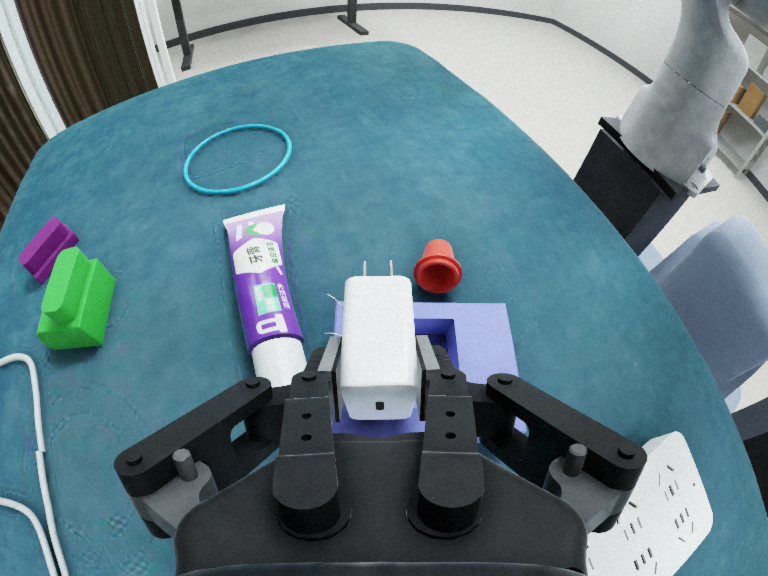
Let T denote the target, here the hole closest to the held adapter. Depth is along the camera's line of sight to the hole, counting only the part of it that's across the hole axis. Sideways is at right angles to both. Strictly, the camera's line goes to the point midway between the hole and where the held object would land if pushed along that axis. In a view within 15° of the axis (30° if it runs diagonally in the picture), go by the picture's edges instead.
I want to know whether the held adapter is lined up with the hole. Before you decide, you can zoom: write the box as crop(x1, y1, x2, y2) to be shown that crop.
crop(170, 270, 470, 570)
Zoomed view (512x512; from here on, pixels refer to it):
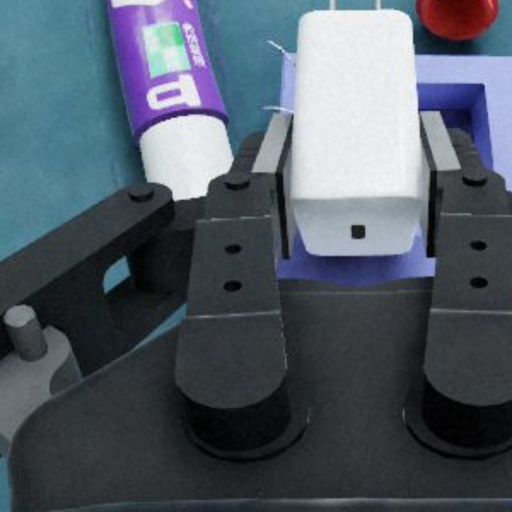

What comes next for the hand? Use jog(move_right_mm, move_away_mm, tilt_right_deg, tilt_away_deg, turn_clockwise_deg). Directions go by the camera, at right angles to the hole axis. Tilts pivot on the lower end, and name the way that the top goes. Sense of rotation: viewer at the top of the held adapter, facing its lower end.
jog(23.4, 18.0, 5, -3, 0)
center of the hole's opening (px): [445, 155]
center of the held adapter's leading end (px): [358, 176]
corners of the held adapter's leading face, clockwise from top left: [316, 104], [397, 102], [404, 255], [313, 256]
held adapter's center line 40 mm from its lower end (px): [356, 114]
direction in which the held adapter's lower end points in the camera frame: [0.00, 0.59, 0.81]
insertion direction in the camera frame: [-0.06, 0.53, 0.85]
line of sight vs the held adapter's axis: 22°
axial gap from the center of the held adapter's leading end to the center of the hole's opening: 4.8 mm
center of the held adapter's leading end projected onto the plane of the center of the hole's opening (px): [357, 180]
